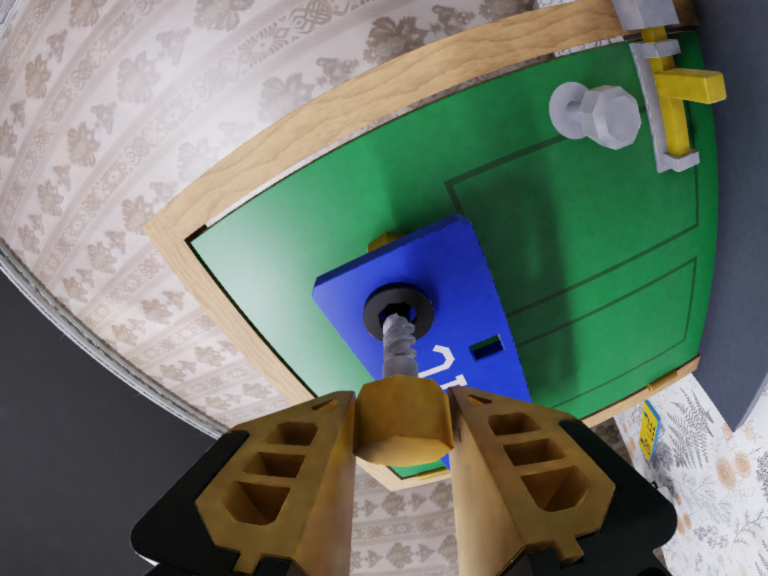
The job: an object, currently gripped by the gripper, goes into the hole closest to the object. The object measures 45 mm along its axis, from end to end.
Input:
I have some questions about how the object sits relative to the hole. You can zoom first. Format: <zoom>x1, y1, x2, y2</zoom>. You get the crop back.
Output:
<zoom>310, 290, 470, 450</zoom>
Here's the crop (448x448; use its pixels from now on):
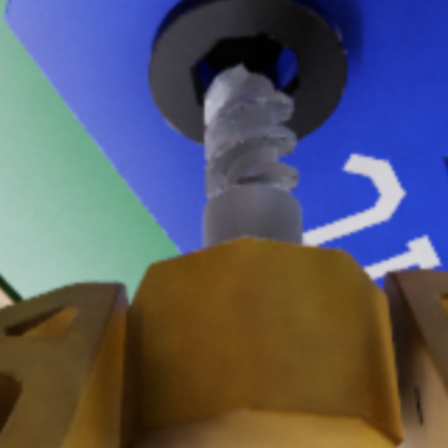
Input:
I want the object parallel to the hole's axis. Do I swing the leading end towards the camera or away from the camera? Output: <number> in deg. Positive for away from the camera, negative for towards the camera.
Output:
11
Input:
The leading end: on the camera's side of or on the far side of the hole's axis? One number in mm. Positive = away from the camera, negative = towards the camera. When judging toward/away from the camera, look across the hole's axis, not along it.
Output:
0
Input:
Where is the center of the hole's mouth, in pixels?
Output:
[247, 79]
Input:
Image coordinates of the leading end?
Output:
[247, 88]
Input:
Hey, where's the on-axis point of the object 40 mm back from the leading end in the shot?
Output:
[258, 410]
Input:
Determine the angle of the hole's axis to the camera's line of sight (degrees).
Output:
37°
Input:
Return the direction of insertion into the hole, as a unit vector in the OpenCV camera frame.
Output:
[0.00, -0.53, 0.85]
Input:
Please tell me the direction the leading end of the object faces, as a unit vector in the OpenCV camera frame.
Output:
[0.00, -0.68, 0.73]
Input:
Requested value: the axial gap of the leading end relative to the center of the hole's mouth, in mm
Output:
2 mm
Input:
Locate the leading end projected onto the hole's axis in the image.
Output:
[248, 89]
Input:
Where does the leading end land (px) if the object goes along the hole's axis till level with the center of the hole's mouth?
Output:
[247, 77]
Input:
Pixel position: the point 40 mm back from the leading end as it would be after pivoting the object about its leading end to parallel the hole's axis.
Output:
[264, 369]
